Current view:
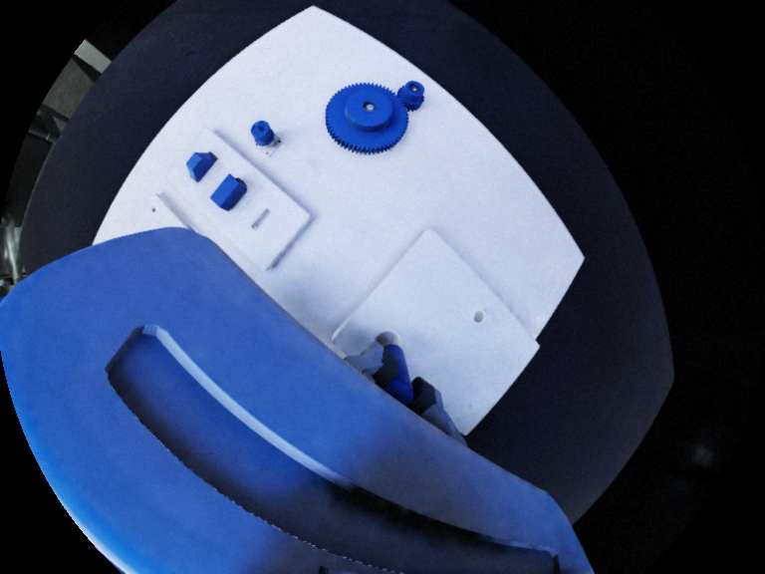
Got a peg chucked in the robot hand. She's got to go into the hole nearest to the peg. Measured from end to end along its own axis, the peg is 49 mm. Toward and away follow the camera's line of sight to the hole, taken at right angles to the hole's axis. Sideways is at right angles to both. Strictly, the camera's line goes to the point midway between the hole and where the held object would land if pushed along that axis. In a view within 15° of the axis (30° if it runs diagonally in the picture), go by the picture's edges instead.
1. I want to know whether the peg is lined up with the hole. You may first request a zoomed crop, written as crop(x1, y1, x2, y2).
crop(340, 320, 440, 420)
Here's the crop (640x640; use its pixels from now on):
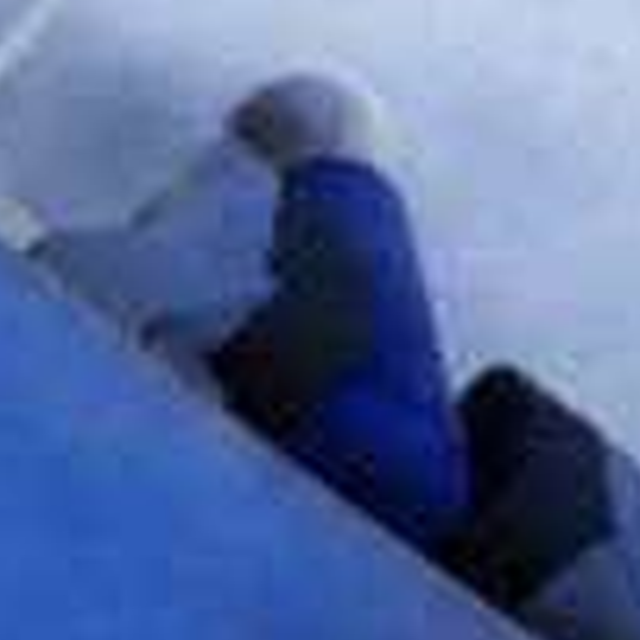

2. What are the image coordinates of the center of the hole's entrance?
[300, 149]

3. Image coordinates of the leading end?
[329, 229]

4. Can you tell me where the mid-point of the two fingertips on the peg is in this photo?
[371, 349]

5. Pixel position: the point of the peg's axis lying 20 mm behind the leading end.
[340, 316]

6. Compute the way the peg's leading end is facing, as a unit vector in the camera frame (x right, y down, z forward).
[-0.02, -0.13, 0.99]

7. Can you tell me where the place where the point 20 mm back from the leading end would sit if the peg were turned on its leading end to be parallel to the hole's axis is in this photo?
[376, 309]

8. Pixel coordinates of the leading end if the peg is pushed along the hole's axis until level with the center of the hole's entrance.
[289, 160]

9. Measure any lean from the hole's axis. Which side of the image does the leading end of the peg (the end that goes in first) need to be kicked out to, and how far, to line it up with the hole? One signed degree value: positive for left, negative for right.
9°

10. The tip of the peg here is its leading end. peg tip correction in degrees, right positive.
-9

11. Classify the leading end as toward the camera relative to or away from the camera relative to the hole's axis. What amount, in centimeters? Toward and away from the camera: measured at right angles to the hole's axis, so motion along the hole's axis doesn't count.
0.04 cm away
